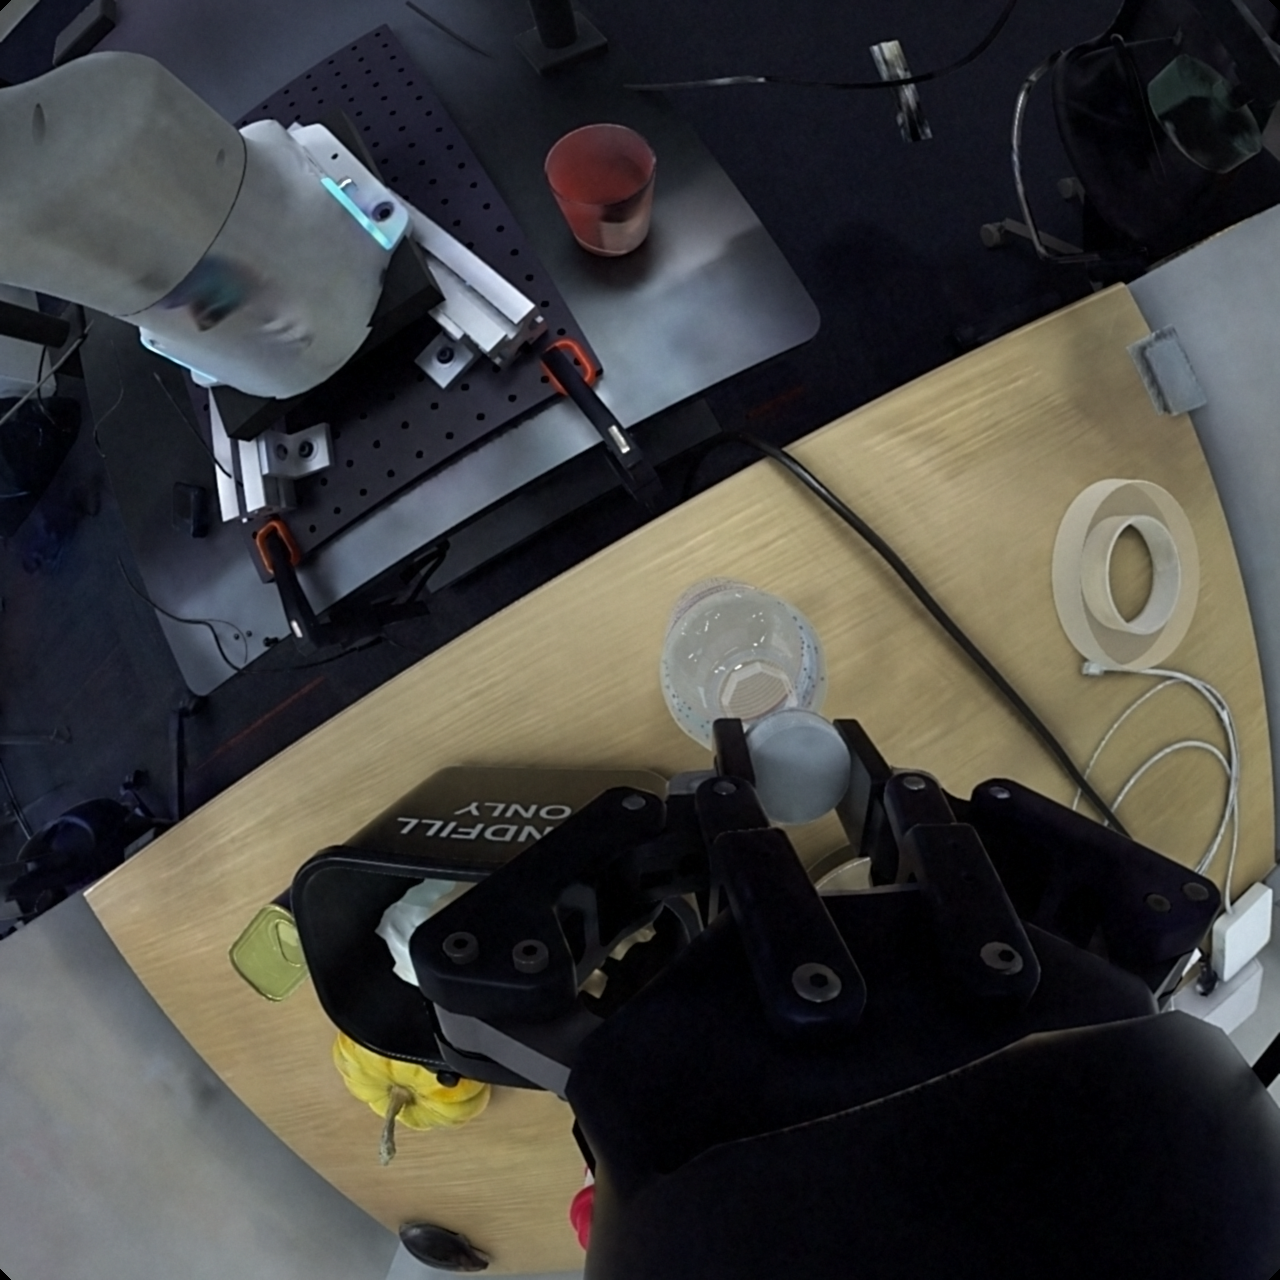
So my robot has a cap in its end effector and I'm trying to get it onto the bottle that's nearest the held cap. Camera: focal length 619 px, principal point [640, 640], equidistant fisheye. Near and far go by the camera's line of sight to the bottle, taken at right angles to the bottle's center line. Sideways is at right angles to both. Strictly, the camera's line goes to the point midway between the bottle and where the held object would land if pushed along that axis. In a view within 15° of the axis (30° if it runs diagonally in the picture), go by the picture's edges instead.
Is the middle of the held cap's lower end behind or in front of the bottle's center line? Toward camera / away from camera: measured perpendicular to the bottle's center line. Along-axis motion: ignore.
Behind
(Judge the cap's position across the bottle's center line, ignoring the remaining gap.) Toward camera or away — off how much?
8 mm away from the camera.
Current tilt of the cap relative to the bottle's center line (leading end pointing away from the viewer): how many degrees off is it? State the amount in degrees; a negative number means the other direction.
0
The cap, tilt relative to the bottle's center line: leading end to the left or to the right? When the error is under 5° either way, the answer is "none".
none
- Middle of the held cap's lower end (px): [789, 759]
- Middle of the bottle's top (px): [761, 703]
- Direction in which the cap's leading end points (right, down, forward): [0.05, -0.13, 0.99]
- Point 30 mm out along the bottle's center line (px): [776, 731]
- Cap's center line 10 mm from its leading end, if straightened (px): [796, 772]
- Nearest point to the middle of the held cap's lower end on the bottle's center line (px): [778, 735]
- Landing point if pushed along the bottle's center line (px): [771, 724]
